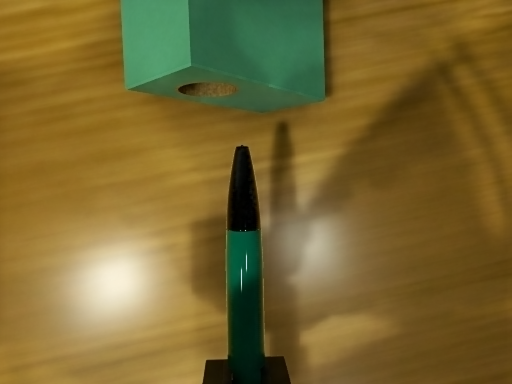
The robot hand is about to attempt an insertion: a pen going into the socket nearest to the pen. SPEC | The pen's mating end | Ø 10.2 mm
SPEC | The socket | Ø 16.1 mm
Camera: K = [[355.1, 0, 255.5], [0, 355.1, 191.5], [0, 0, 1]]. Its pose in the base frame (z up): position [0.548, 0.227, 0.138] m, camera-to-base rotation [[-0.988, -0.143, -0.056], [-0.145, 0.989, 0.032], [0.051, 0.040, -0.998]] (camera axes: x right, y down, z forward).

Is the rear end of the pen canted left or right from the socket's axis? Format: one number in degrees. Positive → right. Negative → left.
-1
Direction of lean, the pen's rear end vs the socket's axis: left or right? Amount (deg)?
1 degree left
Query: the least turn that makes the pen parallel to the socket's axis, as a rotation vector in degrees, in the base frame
[0, 0, 1]
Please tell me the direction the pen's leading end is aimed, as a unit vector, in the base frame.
[0.16, -0.99, 0.01]
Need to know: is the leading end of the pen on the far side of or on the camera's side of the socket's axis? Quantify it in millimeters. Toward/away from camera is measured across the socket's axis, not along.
4.8 mm to the camera's side
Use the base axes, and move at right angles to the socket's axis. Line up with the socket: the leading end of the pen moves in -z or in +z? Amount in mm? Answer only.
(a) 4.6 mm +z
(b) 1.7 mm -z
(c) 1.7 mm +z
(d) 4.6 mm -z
d
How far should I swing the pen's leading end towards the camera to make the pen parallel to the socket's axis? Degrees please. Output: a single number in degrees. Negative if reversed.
-1
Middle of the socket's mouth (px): x=207, y=90
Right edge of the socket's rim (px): x=236, y=89
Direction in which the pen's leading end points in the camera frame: [-0.02, -1.00, -0.05]
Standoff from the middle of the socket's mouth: 15.9 mm
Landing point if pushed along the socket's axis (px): x=239, y=85
